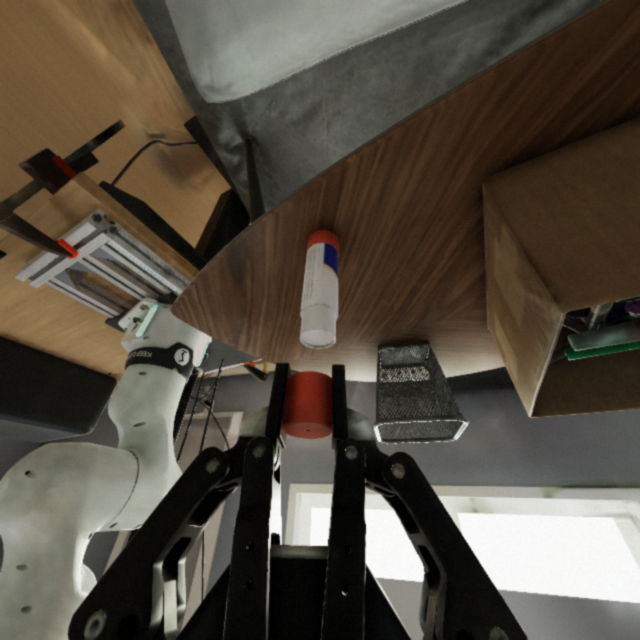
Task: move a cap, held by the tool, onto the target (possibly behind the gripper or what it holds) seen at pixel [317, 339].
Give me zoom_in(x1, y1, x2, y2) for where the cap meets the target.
zoom_in(240, 290, 440, 490)
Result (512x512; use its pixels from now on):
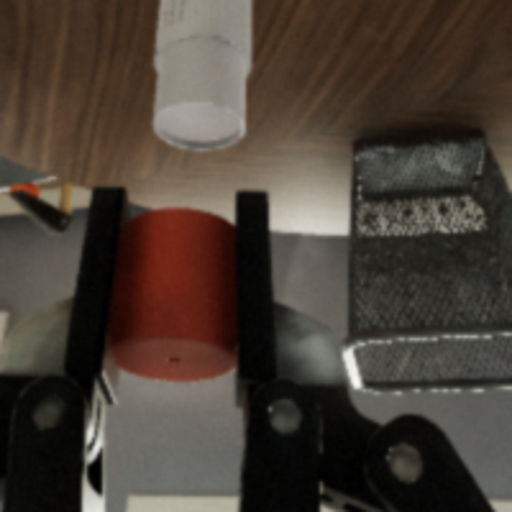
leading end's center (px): [182, 239]
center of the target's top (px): [199, 127]
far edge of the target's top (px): [197, 150]
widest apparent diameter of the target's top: 93 px
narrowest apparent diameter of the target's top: 48 px
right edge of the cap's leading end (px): [242, 242]
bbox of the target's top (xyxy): [152, 102, 245, 150]
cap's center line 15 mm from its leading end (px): [177, 305]
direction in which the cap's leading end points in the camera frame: [0.04, -0.73, 0.68]
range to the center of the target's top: 16.2 cm
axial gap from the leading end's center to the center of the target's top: 29.9 mm
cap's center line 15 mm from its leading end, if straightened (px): [177, 308]
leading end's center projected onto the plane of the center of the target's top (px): [189, 123]
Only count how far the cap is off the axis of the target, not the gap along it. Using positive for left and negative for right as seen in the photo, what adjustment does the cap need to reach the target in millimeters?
-2.4 mm
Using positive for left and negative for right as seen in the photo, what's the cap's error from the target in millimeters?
+2.4 mm
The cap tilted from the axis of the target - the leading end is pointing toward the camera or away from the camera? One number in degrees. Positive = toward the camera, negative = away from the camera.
-7
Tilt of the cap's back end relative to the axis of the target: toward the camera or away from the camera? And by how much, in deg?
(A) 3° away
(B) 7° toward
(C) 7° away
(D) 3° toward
B
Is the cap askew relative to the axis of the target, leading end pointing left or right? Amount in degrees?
0°
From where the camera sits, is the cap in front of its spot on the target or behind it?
in front
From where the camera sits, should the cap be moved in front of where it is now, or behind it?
behind
